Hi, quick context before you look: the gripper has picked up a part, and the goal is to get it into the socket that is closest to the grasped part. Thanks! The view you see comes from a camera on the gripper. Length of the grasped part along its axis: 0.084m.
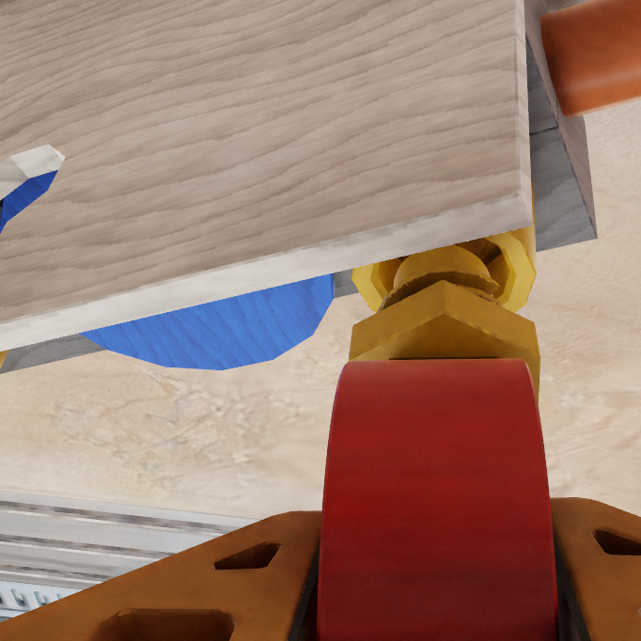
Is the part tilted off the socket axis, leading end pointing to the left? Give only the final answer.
yes
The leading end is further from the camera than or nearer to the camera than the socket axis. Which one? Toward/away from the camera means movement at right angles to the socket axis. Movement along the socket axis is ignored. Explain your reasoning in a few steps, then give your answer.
Leading end at [442, 280], socket at [442, 277]
Gap along the axis ≈ 4.2 mm
Pushed straight in, it lands at [443, 261]
Its miss has a component of 16.5 px nearer to the camera
Scale that way ≈ 4.36 px/mm
Offset = 16.5 / 4.36 = 3.8 mm
Final answer: nearer
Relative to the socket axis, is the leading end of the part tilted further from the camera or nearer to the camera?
further
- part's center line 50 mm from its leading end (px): [447, 526]
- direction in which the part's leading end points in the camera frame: [0.01, -0.51, 0.86]
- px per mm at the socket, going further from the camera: 4.3
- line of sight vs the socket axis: 46°
